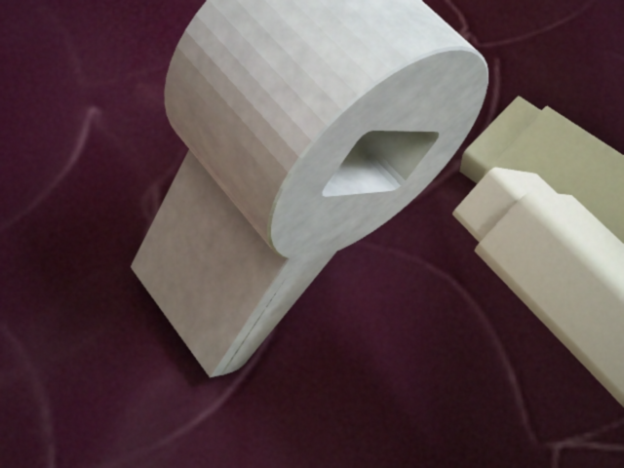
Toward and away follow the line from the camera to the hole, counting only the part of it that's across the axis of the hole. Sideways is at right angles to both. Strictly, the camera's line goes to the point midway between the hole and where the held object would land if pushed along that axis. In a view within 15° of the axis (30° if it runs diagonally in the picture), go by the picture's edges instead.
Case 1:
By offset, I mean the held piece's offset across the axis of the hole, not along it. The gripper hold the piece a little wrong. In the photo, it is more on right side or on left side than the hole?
Right side

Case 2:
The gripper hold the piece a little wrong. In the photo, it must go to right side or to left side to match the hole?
Left side

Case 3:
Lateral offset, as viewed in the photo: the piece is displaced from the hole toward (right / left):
Right
